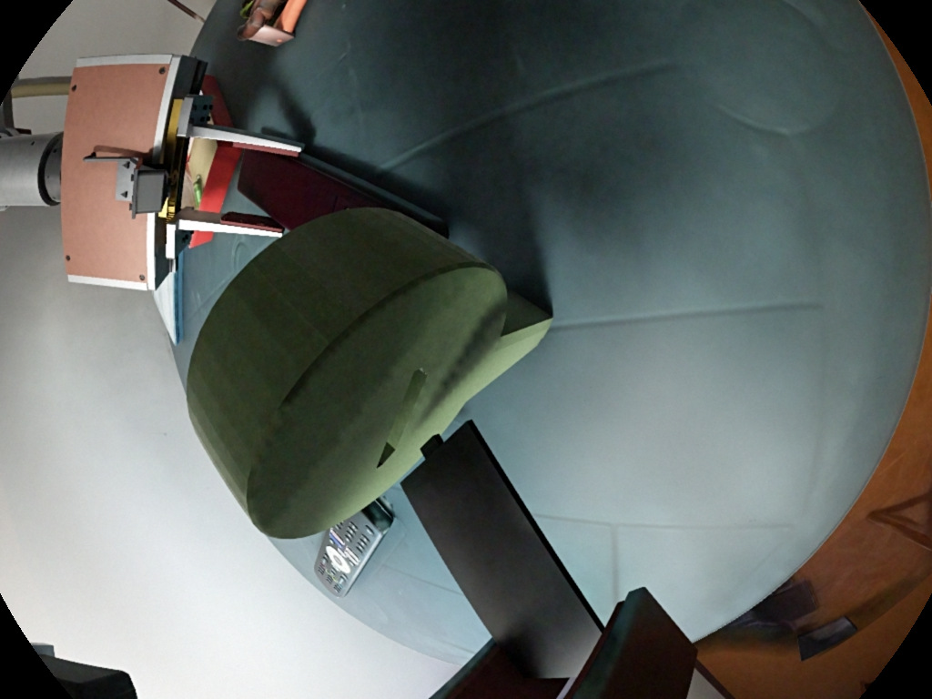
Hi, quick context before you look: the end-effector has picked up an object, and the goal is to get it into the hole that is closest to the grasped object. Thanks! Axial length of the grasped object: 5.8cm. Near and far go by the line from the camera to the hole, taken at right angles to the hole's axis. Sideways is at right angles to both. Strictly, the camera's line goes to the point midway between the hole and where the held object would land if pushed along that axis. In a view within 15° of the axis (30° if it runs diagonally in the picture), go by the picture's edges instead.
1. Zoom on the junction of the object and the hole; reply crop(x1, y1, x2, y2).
crop(250, 159, 790, 699)
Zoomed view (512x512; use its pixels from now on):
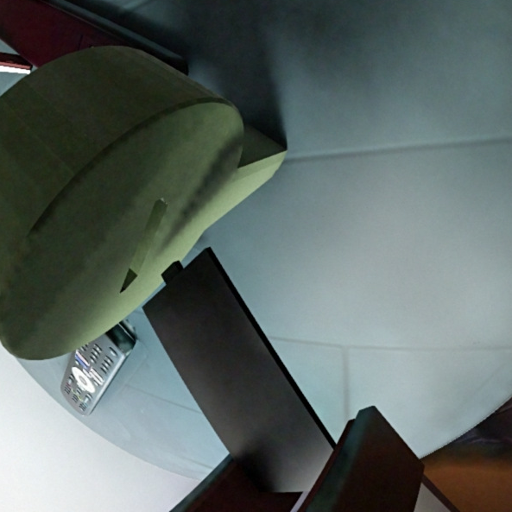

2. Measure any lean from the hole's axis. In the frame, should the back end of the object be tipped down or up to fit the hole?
up

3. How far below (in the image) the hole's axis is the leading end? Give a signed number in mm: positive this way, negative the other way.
-1

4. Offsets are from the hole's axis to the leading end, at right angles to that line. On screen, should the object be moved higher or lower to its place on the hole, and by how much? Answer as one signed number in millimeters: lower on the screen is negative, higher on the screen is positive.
-1 mm

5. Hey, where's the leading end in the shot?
(169, 267)

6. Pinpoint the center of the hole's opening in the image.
(143, 248)

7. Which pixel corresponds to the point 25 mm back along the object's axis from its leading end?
(229, 369)

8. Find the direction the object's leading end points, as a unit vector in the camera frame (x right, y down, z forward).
[-0.50, -0.77, 0.39]

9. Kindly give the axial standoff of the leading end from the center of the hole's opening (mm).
7

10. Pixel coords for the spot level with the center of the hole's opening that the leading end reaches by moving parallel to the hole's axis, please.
(145, 246)
